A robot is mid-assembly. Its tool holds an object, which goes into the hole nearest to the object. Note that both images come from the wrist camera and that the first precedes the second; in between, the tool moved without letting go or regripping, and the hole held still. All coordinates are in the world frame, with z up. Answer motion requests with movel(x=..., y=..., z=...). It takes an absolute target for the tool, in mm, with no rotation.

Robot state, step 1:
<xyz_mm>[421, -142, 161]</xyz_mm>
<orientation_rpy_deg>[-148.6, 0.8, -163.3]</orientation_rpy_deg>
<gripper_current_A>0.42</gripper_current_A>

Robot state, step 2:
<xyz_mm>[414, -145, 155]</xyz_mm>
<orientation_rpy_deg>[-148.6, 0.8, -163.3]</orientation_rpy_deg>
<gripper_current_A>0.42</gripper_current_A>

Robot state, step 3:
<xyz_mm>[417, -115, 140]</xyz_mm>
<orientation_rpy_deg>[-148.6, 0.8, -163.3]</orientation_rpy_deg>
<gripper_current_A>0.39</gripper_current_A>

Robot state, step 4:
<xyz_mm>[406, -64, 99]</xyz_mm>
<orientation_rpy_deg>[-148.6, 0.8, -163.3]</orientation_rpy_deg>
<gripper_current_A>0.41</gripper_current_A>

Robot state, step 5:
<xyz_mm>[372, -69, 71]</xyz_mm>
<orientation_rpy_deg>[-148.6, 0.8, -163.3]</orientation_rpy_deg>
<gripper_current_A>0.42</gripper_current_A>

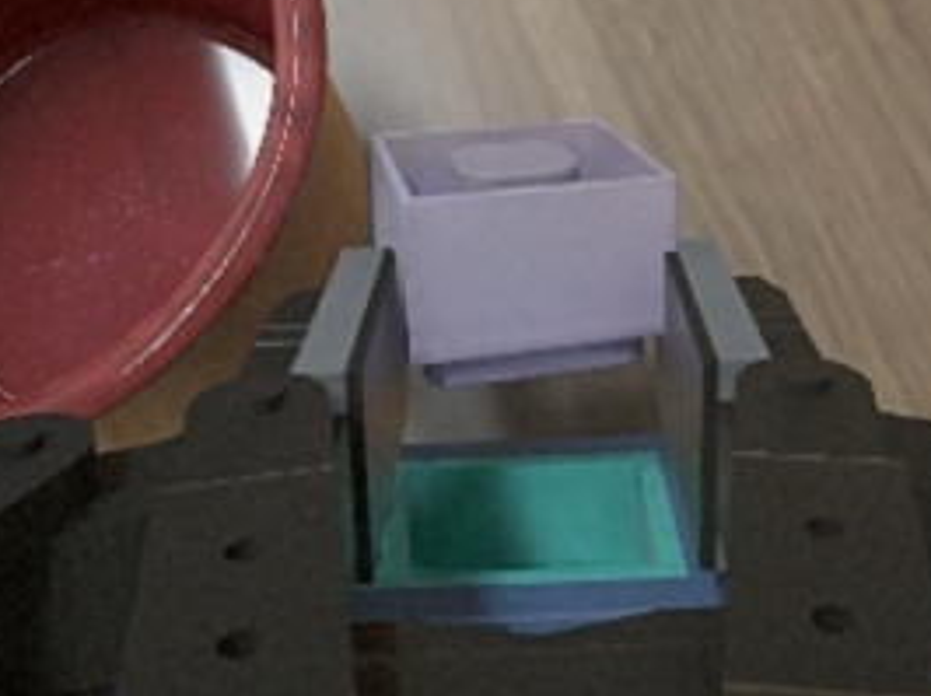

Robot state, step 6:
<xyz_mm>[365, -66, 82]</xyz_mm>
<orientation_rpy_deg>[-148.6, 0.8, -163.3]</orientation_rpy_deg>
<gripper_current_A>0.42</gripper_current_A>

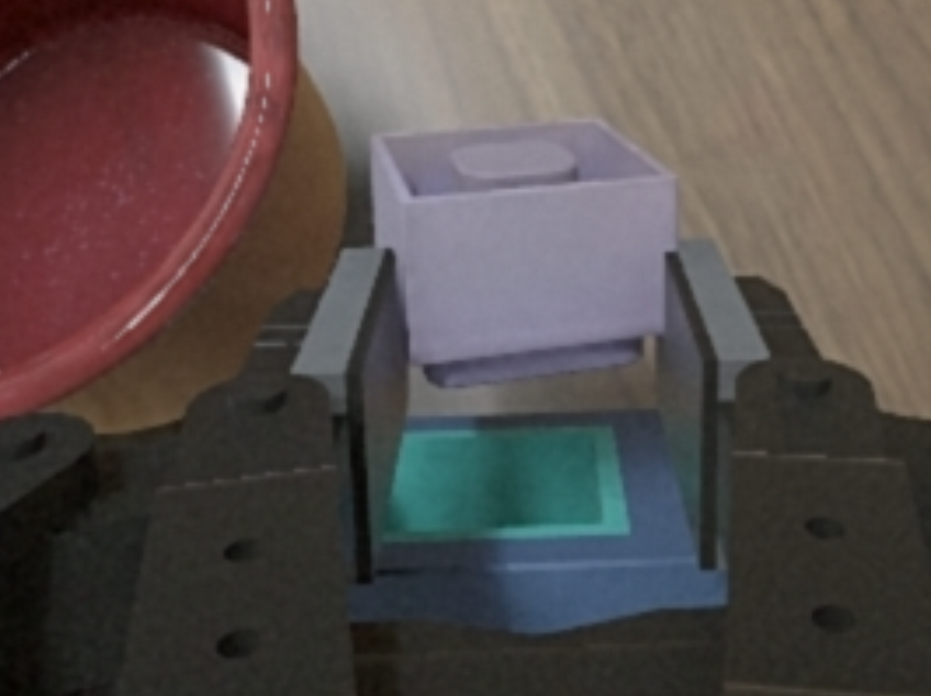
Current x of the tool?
365
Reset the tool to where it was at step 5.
movel(x=372, y=-69, z=71)
